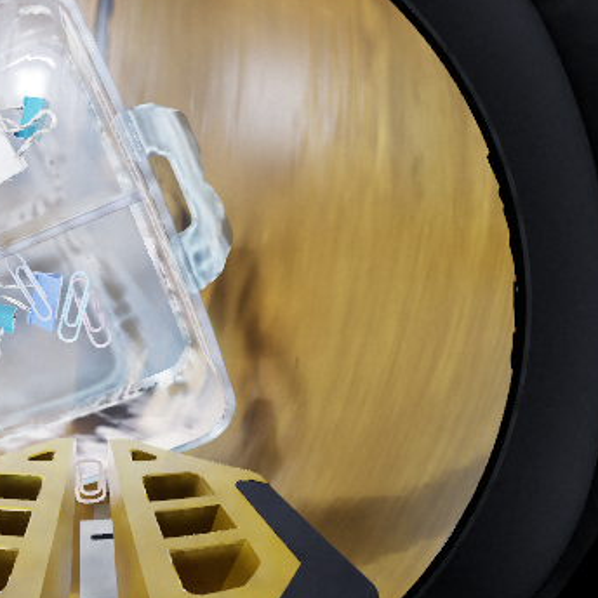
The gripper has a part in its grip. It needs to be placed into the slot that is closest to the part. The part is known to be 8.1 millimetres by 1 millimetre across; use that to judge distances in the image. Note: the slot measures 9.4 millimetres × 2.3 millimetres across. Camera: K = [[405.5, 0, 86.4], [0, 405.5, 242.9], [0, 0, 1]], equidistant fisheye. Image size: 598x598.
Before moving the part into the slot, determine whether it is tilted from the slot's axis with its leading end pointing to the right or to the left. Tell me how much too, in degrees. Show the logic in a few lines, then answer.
Leading end at [91, 501]
20 mm back along its center line: [90, 474]
If it were straight, that would be at [80, 470]
The difference has a component of 8.3 px to the right
At about 4.16 px/mm, that's 8.3 / 4.16 = 2.0 mm
Its rear end leans asin(2.0 / 20) = 6° that way, so its leading end points to the left
Answer: Left, 6 deg
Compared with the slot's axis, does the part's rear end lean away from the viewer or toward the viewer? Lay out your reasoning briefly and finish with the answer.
Leading end at [91, 501]
20 mm back along its center line: [90, 474]
If it were straight, that would be at [80, 470]
The difference has a component of 6.6 px toward the viewer
At about 3.49 px/mm, that's 6.6 / 3.49 = 1.9 mm
Its rear end leans asin(1.9 / 20) = 5° that way, so its leading end points away from the viewer
Answer: Toward
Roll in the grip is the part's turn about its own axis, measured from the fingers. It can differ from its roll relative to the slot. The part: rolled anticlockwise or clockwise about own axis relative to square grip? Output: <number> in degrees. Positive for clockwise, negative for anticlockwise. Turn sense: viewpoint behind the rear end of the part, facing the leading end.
-6
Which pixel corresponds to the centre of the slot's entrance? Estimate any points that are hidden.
[103, 536]
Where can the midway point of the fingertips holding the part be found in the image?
[89, 453]
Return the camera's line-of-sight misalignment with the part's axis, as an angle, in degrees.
20 deg
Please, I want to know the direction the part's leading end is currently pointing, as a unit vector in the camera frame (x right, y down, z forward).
[0.02, 0.83, 0.55]
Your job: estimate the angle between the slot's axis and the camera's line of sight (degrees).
19 deg
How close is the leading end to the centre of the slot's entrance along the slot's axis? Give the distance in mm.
32.7 mm
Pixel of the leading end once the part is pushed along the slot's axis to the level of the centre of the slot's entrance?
[104, 536]
